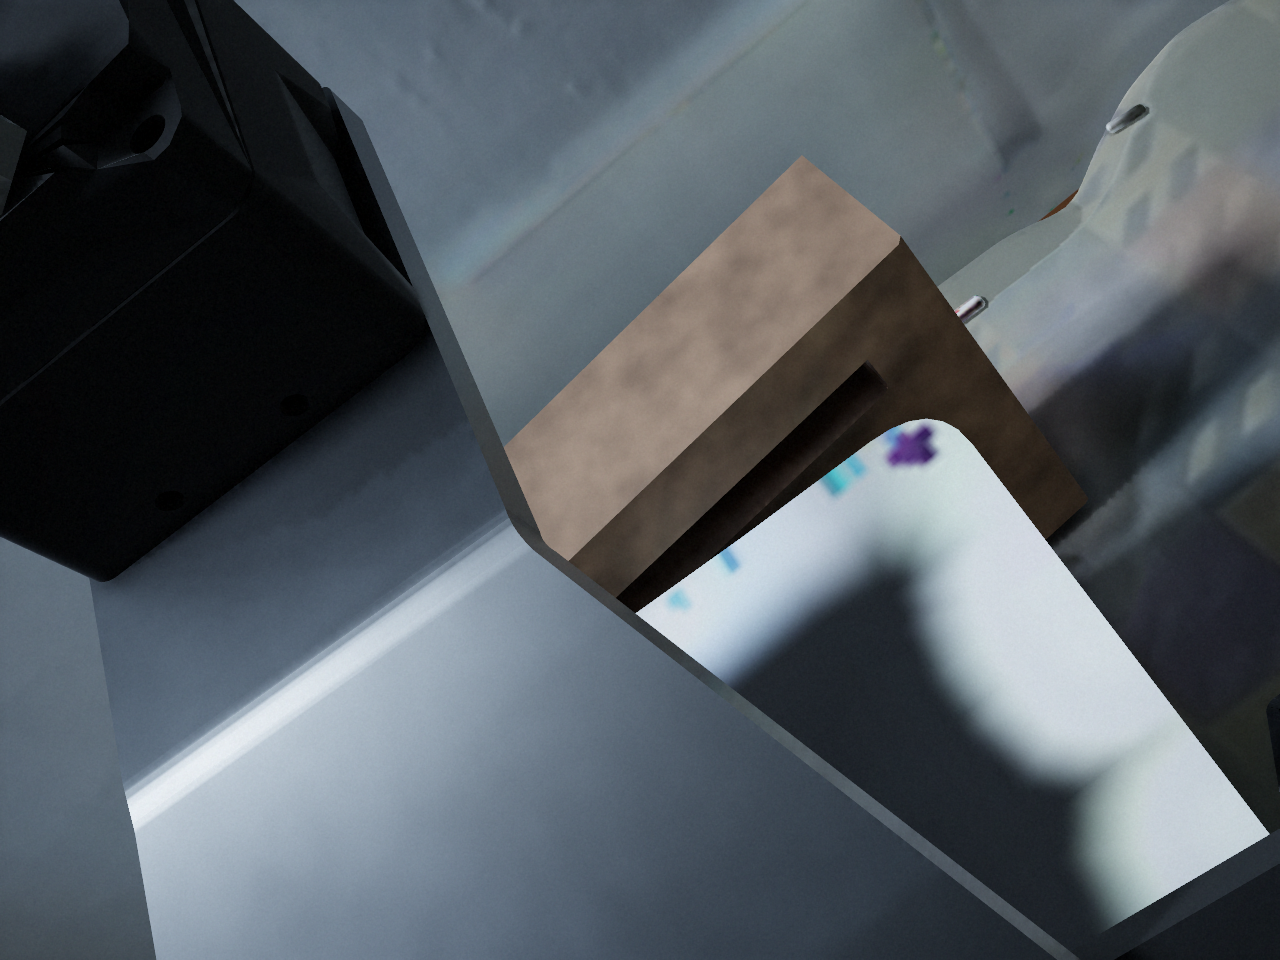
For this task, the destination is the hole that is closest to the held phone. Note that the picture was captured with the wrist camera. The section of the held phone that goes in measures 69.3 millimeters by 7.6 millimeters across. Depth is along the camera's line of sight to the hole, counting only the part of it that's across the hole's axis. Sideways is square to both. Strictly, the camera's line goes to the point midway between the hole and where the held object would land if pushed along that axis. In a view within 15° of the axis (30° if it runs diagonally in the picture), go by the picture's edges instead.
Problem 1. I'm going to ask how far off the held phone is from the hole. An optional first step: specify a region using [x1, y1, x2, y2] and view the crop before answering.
[380, 220, 1120, 960]
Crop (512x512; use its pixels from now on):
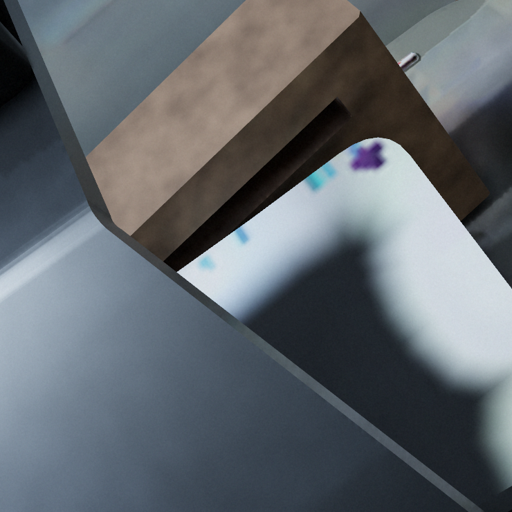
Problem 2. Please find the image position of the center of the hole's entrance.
[225, 219]
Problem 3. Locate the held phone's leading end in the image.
[259, 224]
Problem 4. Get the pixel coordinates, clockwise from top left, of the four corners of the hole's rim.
[100, 321], [337, 96], [353, 116], [123, 333]
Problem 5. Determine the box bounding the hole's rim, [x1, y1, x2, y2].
[100, 96, 353, 333]
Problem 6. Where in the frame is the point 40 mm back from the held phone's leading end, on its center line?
[337, 369]
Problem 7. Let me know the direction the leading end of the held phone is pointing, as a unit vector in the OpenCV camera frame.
[-0.31, -0.66, 0.68]
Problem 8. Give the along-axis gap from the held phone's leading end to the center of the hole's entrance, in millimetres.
3.6 mm
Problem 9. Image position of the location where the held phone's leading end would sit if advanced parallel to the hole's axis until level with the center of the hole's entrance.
[251, 214]
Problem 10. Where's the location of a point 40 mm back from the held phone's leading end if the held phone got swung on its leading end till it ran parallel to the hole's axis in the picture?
[366, 354]
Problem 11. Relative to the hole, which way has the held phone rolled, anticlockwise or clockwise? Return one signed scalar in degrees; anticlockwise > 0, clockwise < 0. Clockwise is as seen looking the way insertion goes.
-1.0
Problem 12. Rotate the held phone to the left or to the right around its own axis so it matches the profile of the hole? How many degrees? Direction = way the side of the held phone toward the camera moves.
Left, 1.0 deg
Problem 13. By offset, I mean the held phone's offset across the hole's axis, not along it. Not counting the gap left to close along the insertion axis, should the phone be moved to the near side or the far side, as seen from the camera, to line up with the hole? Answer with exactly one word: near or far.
near
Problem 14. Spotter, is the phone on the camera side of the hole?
No
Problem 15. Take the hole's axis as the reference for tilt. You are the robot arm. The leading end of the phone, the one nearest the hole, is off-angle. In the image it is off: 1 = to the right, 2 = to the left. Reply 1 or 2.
1
